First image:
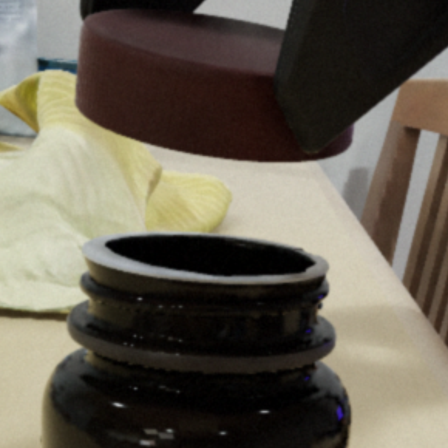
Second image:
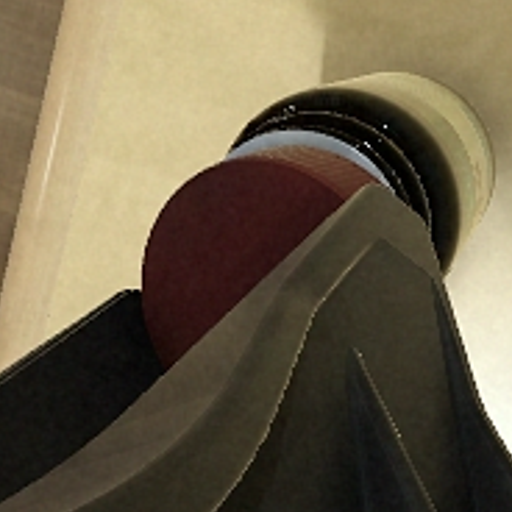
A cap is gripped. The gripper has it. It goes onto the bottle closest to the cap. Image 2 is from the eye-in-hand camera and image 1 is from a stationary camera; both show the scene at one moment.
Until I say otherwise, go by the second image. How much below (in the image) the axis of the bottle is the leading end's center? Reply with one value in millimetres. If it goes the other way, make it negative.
+2.2
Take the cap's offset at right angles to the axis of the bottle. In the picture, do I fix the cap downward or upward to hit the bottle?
Fix it upward in the picture.
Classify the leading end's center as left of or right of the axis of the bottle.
right
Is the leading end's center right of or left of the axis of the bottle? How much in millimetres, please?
right, 6.4 mm
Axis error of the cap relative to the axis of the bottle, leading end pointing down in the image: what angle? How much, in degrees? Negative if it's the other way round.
0
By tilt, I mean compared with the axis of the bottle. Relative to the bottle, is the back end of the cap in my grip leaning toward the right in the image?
No
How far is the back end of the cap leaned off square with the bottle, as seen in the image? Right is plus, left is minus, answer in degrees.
-11°
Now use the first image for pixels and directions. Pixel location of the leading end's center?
x=217, y=119
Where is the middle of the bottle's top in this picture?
x=208, y=252
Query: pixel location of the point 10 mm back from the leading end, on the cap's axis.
x=223, y=51
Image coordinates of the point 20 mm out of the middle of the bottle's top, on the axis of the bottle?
x=215, y=114
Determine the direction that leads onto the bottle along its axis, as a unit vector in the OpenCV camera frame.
[-0.10, 0.95, 0.30]
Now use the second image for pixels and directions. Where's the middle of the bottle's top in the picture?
x=296, y=240
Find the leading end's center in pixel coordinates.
x=300, y=286
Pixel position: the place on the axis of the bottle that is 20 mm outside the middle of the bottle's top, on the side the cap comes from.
x=255, y=270
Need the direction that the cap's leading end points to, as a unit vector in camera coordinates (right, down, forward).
[0.45, -0.16, 0.88]
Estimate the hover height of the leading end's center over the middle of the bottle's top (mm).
18.8 mm
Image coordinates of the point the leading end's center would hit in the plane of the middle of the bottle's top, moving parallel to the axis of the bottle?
x=334, y=256
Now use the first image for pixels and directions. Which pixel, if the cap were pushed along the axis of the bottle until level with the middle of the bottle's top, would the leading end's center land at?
x=210, y=244
